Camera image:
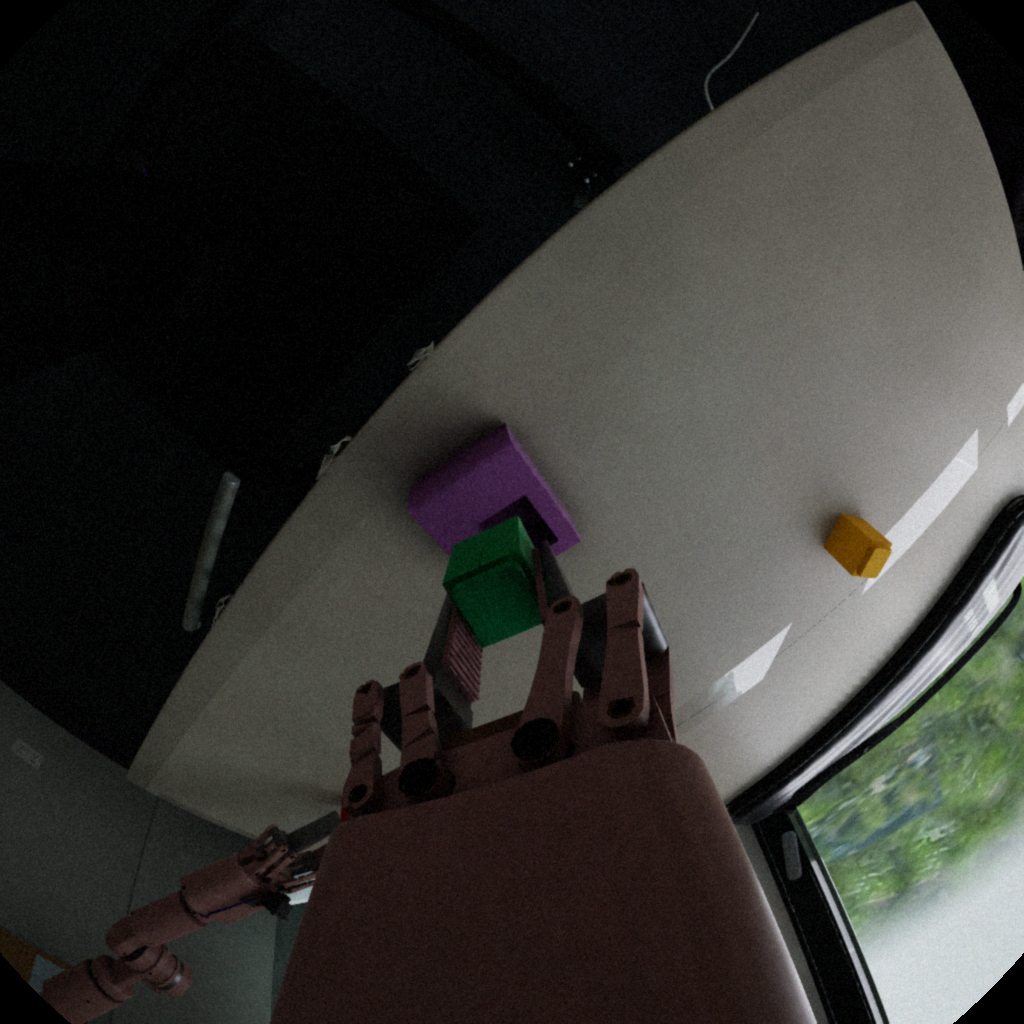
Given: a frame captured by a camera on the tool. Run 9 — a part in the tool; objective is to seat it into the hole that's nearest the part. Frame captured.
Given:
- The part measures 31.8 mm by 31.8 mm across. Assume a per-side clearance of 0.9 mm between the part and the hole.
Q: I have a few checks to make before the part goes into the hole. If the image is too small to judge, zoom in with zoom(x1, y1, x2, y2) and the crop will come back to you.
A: zoom(360, 420, 640, 700)
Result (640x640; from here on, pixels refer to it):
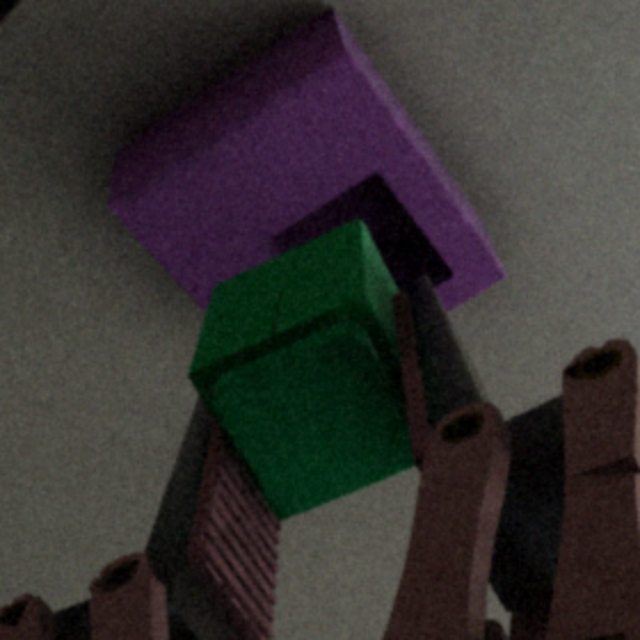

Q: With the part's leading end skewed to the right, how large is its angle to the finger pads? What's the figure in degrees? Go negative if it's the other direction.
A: 0

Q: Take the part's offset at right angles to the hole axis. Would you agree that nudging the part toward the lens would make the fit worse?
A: Yes

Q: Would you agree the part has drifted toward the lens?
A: Yes

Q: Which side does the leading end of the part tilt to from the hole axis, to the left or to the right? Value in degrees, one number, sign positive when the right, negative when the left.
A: +4

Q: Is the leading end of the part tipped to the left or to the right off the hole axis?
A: Right

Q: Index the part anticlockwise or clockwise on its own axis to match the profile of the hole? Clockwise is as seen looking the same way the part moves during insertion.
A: Anticlockwise

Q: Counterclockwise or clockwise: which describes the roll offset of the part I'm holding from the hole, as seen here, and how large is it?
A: Clockwise, 8°.

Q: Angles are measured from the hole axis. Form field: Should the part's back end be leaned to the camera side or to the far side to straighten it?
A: The back end should be leaned 14° to the far side.

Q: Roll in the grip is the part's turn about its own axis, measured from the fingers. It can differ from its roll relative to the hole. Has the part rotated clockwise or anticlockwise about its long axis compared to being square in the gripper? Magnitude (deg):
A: Clockwise, 1°

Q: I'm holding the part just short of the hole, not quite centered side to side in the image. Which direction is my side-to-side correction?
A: Rightward.

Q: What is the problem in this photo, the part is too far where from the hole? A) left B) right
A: A
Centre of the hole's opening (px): [354, 264]
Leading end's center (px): [323, 320]
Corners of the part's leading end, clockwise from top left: [212, 285], [360, 216], [431, 353], [288, 416]
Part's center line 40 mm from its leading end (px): [318, 420]
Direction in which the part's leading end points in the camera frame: [0.00, -0.30, 0.95]
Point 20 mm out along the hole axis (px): [366, 316]
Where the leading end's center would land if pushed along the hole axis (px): [309, 240]
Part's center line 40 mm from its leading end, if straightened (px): [348, 461]
